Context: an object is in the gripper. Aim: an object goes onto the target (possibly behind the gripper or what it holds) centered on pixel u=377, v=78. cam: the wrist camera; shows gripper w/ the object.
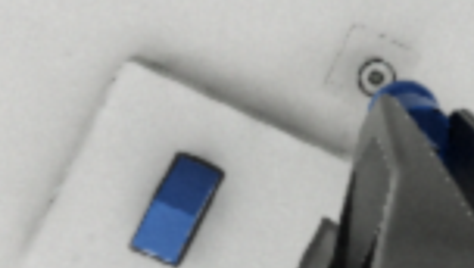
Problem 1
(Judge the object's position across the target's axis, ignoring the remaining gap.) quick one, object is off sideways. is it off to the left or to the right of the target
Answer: to the right
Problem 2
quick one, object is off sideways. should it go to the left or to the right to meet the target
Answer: to the left
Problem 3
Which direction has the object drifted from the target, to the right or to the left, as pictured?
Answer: It has drifted to the right.
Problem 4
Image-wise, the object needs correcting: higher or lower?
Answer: Higher
